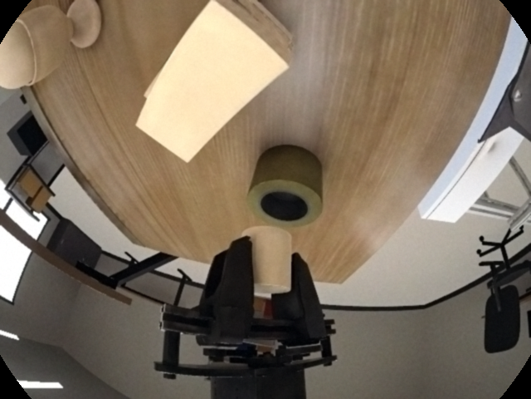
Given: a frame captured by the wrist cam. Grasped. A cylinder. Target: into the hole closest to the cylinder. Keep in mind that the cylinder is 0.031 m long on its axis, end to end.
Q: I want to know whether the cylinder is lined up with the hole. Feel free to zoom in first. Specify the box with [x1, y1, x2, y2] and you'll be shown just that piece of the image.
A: [190, 130, 390, 330]
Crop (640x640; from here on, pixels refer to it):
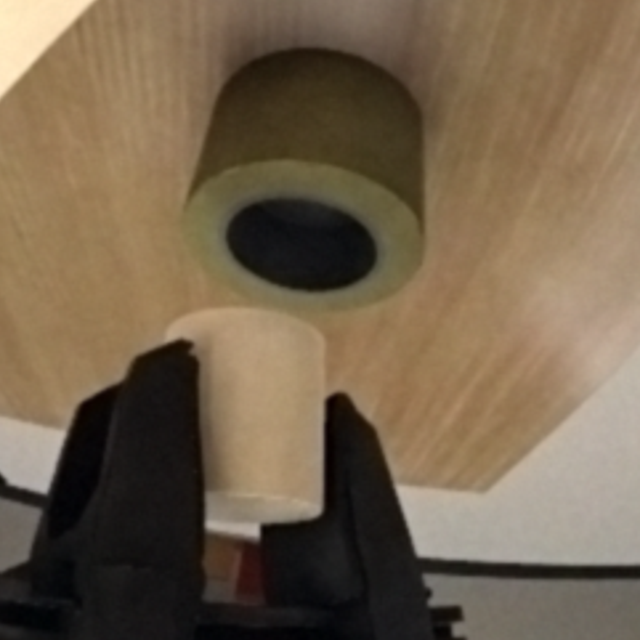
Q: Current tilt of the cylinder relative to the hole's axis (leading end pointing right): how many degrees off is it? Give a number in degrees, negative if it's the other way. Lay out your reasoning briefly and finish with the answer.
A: Leading end at (246, 341)
30 mm back along its center line: (237, 505)
If it were straight, that would be at (214, 500)
The difference has a component of 23.3 px right
At about 6.17 px/mm, that's 23.3 / 6.17 = 3.8 mm
Its tail end leans asin(3.8 / 30) = 7° that way, so its leading end points left
So: -7
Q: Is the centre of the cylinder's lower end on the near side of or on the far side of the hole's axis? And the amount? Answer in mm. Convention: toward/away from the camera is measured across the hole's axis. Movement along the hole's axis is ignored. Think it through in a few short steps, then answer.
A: Leading end at (246, 341), hole at (301, 248)
Gap along the axis ≈ 27.5 mm
Pushed straight in, it lands at (268, 222)
Its miss has a component of 20.3 px to the near side
Scale that way ≈ 2.9 px/mm
Offset = 20.3 / 2.9 = 7.0 mm
So: 7.0 mm to the near side
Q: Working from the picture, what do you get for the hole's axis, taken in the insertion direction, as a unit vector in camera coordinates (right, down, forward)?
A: [0.17, -0.78, 0.61]
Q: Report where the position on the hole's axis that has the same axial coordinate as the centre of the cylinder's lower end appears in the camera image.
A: (283, 364)
